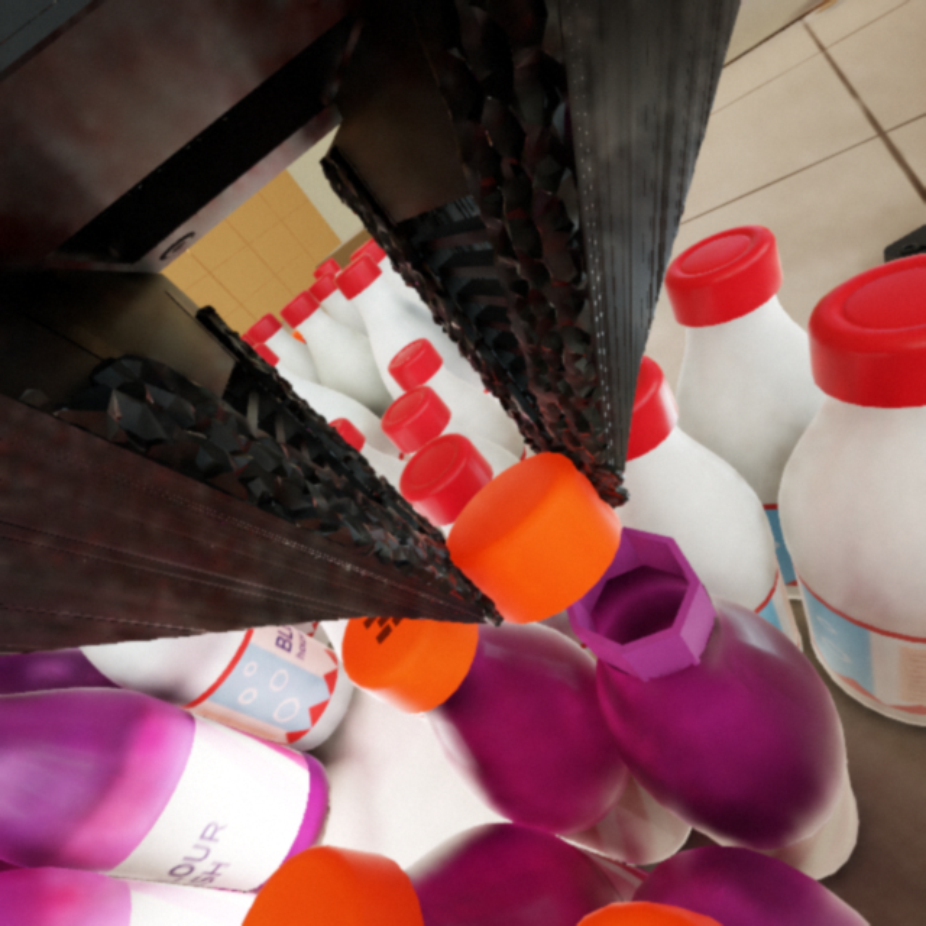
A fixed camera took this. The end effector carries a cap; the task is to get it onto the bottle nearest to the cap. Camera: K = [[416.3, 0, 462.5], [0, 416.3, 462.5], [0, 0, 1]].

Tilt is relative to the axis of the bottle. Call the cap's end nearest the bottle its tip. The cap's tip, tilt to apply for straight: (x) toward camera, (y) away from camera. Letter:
y

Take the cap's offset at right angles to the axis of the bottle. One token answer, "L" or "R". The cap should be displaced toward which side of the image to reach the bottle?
R

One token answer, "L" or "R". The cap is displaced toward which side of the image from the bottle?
L

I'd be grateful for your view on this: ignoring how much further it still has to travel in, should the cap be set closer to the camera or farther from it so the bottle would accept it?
closer

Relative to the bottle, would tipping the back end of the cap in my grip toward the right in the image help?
Yes
